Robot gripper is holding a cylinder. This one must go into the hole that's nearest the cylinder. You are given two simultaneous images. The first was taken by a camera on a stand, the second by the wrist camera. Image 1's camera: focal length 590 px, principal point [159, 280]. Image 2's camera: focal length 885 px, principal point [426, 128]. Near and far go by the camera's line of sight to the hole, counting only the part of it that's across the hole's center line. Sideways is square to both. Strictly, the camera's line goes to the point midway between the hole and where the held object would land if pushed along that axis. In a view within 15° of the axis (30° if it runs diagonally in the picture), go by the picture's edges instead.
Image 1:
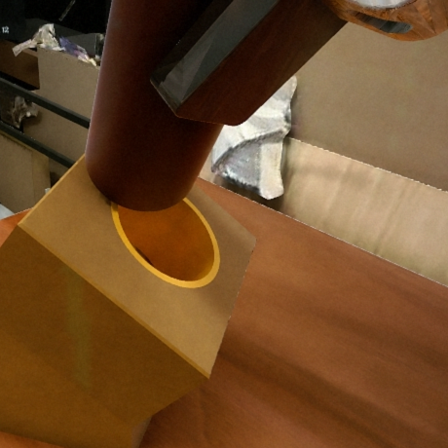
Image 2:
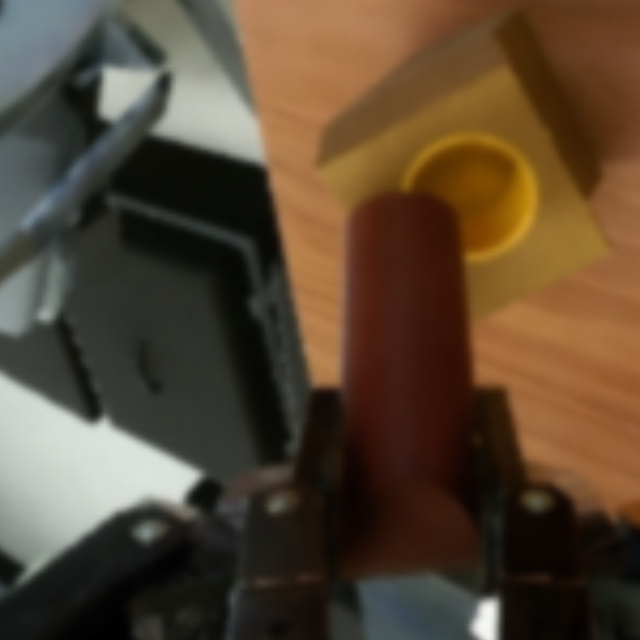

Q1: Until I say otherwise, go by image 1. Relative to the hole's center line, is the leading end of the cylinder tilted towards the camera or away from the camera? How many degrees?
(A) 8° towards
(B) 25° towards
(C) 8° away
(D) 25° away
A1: D

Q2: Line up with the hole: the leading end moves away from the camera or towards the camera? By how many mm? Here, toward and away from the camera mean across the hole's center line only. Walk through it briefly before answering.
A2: Image 1: leading end at [141, 161], hole at [168, 230]
Image 2: leading end at [403, 227], hole at [469, 199]
Let g be the gap along the axis, d the offset away from image 1's camera, and s the offset to the right in image 1
s ≈ -15.9 mm
In image 1 it looks 6.6 mm out along the axis: 0.81 g + 0.58 d + 0.04 s = 6.6
In image 2 it looks 2.8 mm out along the axis: 0.41 g - 0.9 d - 0.16 s = 2.8
Solving: g = 6.9 mm, d = 2.9 mm
Answer: Towards, 2.9 mm

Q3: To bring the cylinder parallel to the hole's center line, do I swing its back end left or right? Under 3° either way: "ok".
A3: Right
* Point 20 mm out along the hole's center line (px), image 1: [220, 179]
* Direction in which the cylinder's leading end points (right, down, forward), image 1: [-0.22, 0.37, 0.90]
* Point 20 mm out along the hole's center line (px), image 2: [478, 235]
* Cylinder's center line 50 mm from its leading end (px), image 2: [409, 435]
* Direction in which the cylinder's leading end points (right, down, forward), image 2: [-0.04, -0.72, 0.70]
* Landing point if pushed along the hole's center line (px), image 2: [403, 215]
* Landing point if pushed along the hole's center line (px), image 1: [125, 180]

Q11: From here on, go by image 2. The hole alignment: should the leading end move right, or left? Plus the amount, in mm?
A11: Right, 16.1 mm

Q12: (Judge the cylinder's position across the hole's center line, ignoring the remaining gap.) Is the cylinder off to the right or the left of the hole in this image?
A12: The left
